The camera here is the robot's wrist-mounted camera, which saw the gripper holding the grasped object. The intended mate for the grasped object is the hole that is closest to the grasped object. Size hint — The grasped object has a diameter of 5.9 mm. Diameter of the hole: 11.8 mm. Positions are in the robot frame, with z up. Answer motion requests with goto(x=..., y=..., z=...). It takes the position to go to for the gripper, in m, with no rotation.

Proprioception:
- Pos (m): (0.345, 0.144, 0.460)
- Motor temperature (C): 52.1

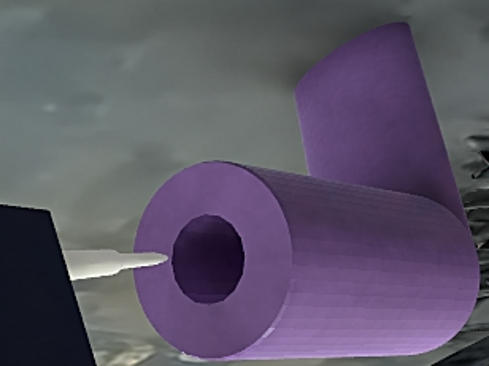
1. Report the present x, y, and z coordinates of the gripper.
(0.345, 0.144, 0.460)
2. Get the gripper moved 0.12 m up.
goto(x=0.345, y=0.144, z=0.580)
